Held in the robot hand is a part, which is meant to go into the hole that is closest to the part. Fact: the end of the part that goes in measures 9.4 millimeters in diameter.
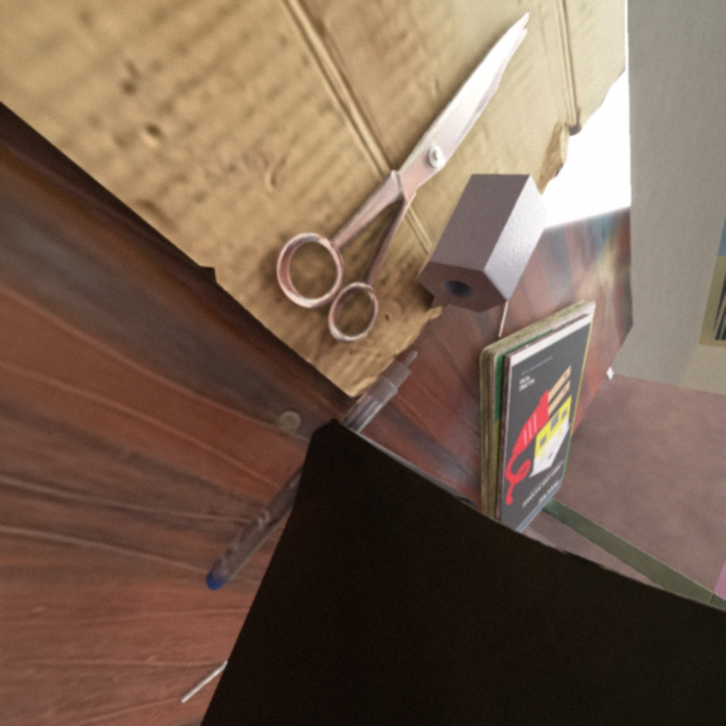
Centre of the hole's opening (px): (457, 289)
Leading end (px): (415, 351)
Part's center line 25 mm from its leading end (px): (374, 398)
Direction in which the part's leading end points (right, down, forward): [0.67, -0.74, 0.07]
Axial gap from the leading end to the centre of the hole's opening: 3.04 cm
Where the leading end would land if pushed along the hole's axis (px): (448, 285)

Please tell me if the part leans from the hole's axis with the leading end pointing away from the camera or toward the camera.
Away

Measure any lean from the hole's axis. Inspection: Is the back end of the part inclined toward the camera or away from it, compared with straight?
The back end is inclined 5° toward the camera.

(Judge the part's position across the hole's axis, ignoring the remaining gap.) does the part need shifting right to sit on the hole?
yes

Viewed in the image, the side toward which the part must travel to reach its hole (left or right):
Right

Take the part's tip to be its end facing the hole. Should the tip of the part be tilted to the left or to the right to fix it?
The tip should be tilted to the left.

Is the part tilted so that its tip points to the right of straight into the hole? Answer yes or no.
yes
